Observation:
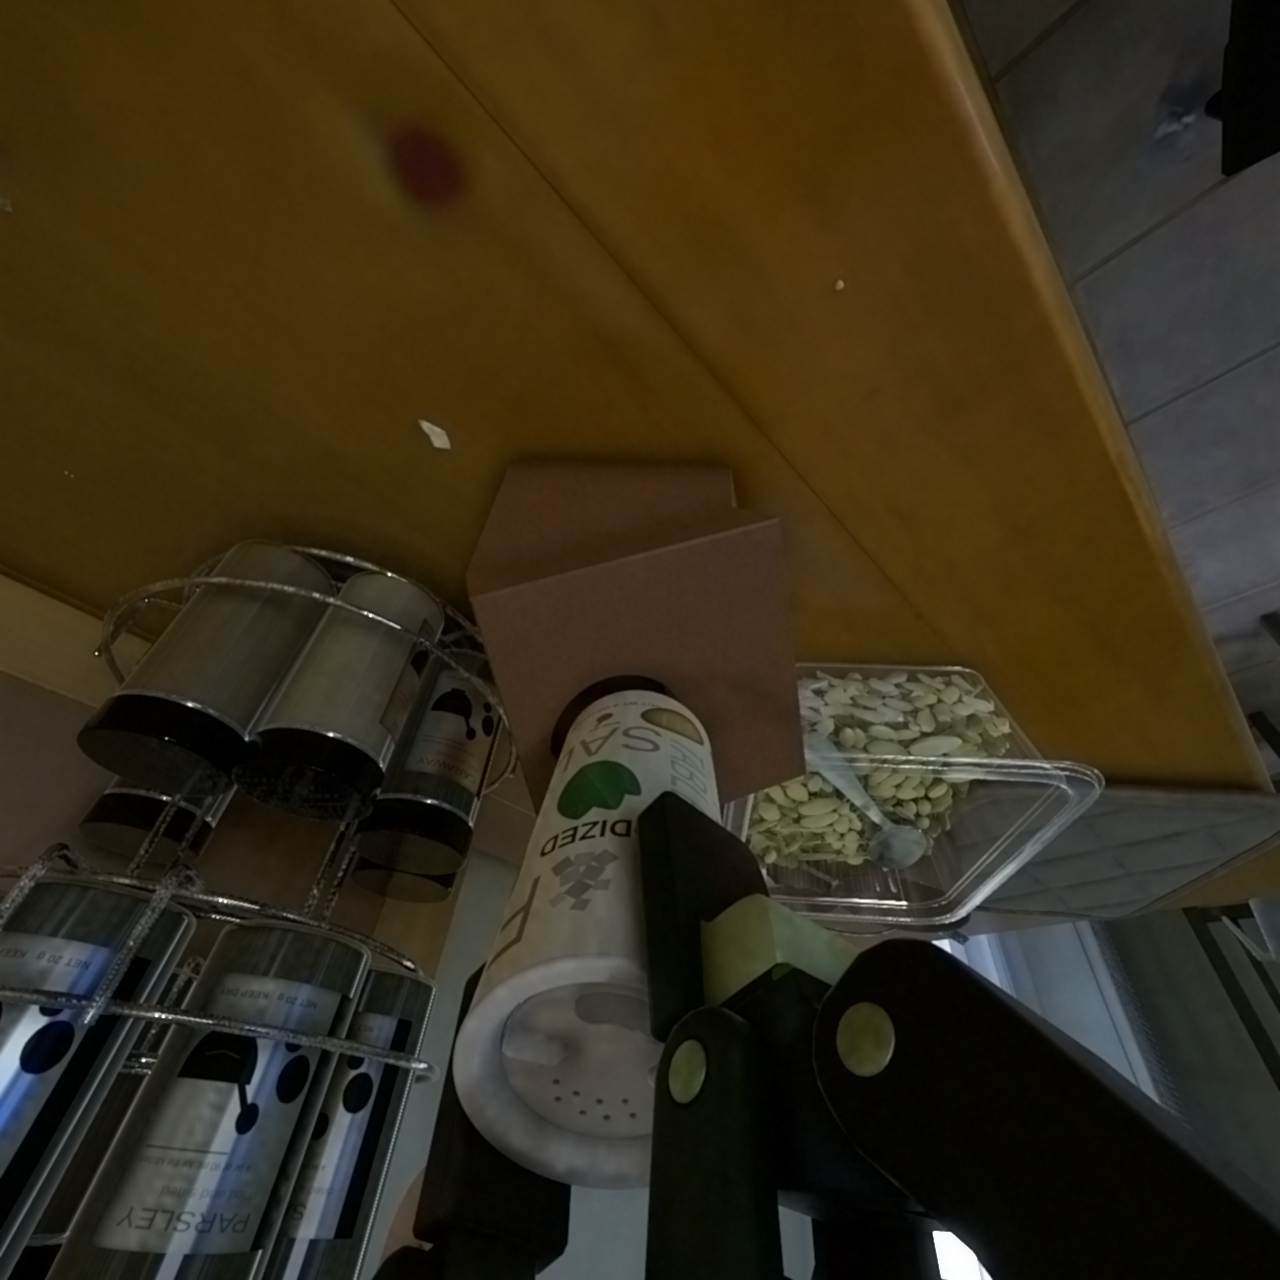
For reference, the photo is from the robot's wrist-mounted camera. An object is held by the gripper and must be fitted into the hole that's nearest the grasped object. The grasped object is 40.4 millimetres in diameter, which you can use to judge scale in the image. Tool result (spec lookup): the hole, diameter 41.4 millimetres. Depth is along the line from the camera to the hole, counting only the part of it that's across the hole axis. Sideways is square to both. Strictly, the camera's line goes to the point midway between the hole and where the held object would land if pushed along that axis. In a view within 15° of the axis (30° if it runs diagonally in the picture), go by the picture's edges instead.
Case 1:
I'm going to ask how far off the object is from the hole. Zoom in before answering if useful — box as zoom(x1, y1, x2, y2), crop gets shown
zoom(520, 580, 1200, 1260)
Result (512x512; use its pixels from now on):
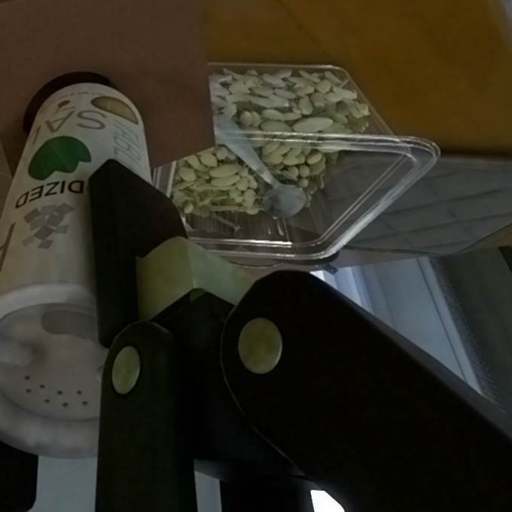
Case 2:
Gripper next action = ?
Tilt the object's tail end 17° right and 10° to the far side, pivoting on its leading end. Move the object 0.002 m left and 0.001 m to the near side. Then slide it straight in.
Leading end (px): [88, 132]
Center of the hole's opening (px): [76, 121]
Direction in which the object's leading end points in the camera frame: [0.04, -0.29, 0.96]
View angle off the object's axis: 28°
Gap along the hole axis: 0.008 m
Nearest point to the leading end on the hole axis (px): [82, 132]
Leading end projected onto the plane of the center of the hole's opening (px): [82, 121]
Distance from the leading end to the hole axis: 0.002 m
